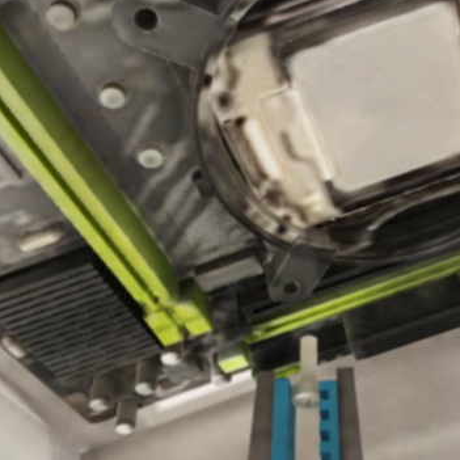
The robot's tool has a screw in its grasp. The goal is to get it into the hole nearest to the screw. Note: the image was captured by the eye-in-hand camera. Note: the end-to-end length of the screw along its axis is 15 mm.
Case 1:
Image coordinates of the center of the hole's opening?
(291, 289)
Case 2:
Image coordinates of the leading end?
(309, 338)
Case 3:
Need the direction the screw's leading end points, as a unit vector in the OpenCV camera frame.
[-0.03, -0.69, 0.73]
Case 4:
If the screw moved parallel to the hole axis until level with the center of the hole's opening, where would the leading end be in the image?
(299, 283)
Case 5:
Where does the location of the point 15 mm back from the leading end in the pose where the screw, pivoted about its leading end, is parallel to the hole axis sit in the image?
(318, 396)
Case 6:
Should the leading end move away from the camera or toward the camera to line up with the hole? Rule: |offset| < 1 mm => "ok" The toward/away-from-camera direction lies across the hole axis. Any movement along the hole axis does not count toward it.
away
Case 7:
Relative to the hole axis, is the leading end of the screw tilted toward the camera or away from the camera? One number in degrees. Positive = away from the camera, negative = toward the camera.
-8
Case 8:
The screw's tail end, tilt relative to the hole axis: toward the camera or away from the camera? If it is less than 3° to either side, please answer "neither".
away
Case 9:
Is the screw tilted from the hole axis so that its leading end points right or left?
right
